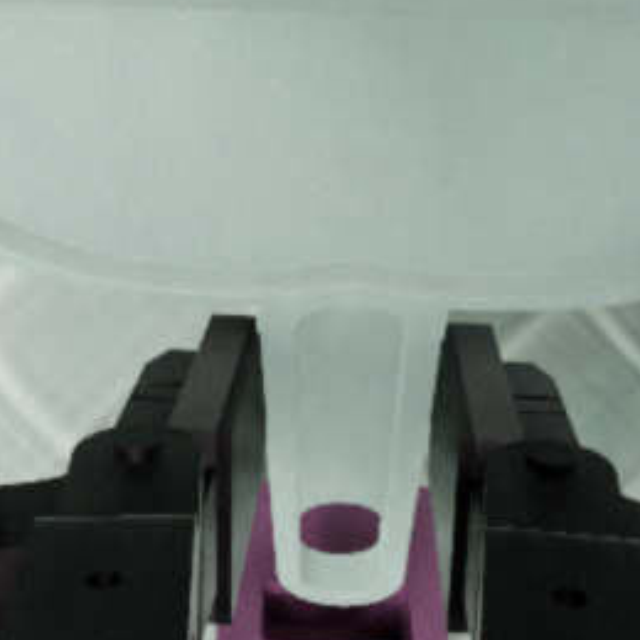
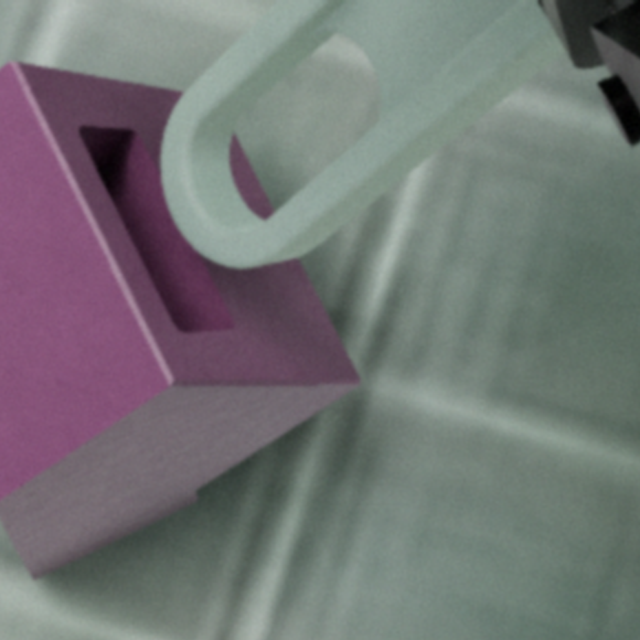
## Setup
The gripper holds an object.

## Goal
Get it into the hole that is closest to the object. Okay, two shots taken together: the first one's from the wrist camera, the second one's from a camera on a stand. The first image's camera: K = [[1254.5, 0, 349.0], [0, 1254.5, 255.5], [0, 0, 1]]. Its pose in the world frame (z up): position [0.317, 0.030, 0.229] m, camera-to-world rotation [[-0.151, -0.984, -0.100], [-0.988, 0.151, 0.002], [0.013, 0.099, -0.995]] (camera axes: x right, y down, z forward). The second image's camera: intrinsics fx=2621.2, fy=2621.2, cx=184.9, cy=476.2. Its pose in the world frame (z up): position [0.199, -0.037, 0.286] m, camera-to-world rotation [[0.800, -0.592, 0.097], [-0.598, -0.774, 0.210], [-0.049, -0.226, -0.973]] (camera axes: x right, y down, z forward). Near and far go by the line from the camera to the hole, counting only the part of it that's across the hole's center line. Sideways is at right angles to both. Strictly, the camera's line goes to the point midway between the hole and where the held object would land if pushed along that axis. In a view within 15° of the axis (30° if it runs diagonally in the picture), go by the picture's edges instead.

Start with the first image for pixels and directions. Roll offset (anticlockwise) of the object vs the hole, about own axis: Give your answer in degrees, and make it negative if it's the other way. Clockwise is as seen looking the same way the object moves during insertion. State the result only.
-1
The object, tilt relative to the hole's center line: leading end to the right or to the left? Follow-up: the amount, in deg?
0°
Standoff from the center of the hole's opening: 2.4 mm
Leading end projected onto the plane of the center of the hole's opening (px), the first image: x=336, y=595
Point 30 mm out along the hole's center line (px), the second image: x=383, y=67
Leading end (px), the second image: x=192, y=217
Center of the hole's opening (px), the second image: x=156, y=228
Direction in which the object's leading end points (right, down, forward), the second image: [-0.62, 0.48, 0.63]
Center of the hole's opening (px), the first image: x=336, y=613
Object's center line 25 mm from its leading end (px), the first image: x=340, y=510
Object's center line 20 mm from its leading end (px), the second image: x=317, y=108
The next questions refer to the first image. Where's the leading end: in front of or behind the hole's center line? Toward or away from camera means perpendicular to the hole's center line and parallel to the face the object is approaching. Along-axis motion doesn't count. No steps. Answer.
Behind
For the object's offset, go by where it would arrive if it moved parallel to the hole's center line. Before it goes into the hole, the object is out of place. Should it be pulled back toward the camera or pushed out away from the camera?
Pulled back
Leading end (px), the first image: x=336, y=585
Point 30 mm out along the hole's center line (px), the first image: x=344, y=489
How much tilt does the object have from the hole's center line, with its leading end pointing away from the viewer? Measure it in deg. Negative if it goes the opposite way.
+12
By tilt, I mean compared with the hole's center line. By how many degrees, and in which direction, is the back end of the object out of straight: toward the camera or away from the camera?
12°, toward the camera
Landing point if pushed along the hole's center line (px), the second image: x=175, y=229
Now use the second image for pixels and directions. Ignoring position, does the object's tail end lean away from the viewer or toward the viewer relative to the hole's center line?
Toward
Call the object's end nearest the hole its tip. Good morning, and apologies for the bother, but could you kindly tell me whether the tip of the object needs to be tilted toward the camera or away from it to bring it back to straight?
Toward
